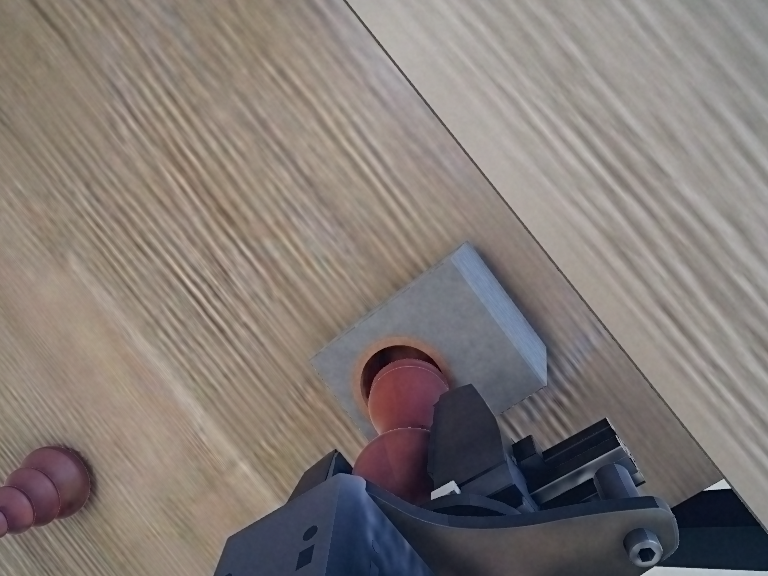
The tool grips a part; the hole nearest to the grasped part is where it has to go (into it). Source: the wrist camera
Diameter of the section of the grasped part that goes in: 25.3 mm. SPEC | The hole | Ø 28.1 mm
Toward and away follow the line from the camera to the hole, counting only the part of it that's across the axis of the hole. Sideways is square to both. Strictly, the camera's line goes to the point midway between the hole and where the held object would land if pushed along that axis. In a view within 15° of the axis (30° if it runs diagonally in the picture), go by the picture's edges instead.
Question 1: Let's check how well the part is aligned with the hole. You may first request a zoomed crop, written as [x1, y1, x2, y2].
[270, 330, 490, 550]
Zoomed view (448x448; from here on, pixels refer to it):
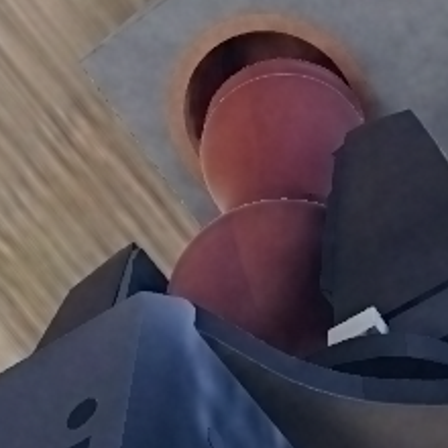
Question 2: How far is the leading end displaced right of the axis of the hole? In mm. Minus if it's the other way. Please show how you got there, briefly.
Leading end at [284, 128], hole at [269, 116]
Gap along the axis ≈ 4.4 mm
Pushed straight in, it lands at [290, 119]
Its miss has a component of 19.0 px right
Scale that way ≈ 6.35 px/mm
Offset = 19.0 / 6.35 = 3.0 mm
Answer: 3.0
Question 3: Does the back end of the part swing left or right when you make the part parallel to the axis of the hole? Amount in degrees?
left, 14°
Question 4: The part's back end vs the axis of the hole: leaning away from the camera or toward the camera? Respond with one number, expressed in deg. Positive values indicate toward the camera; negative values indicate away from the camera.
-2
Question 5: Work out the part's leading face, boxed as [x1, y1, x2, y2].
[205, 56, 364, 198]
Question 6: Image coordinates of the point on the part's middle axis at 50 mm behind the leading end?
[287, 329]
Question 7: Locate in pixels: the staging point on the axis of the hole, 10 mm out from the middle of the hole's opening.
[256, 138]
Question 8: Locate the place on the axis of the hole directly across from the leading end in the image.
[263, 125]
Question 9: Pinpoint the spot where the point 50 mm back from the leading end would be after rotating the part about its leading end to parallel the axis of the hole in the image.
[204, 268]
